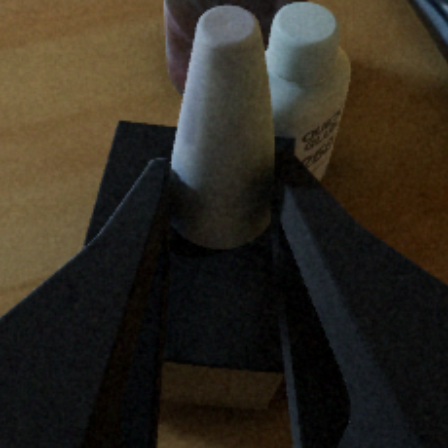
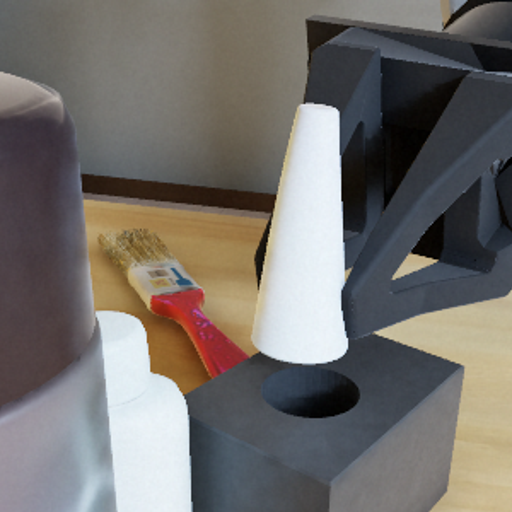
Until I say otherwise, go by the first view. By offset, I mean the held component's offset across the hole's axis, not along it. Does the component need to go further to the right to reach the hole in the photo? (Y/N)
N

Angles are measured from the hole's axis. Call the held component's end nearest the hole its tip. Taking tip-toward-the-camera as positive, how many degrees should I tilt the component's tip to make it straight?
4.6 degrees

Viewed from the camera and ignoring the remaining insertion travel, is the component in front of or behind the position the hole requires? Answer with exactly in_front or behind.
in_front

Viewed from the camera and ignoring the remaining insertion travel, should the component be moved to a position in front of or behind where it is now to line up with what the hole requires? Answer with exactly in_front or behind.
behind
